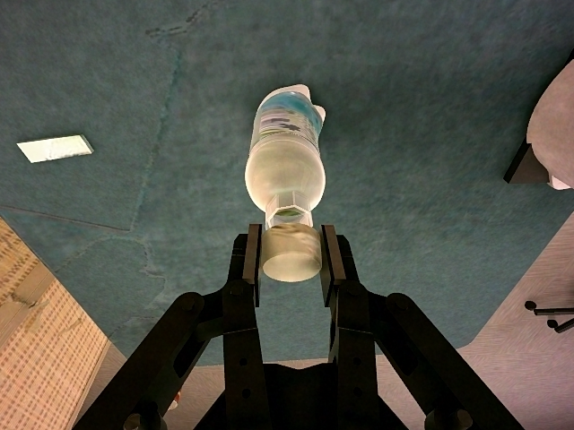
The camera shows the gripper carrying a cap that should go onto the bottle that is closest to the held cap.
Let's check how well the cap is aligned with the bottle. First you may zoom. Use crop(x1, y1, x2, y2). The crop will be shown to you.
crop(220, 170, 340, 290)
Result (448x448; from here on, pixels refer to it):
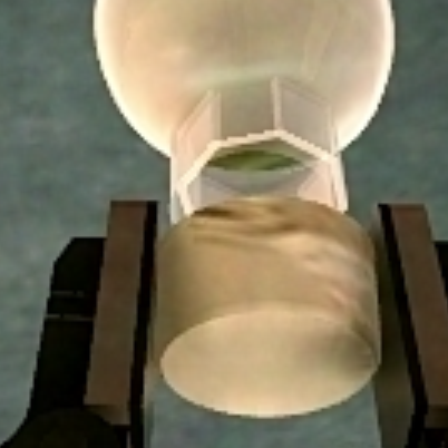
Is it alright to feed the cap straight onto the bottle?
No. Swing the cap's back end 10° toward the camera, pivoting on its leading end. Shift the cap 2.9 mm toward the camera. Then guide it straight on.
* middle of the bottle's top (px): (263, 197)
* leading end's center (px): (265, 262)
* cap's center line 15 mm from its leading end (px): (267, 354)
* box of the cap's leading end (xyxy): [156, 195, 375, 320]
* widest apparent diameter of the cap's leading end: 219 px
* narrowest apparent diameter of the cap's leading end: 124 px
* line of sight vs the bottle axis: 42°
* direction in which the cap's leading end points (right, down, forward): [-0.01, -0.77, 0.63]
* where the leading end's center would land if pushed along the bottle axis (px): (263, 211)
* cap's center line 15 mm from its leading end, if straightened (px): (270, 342)
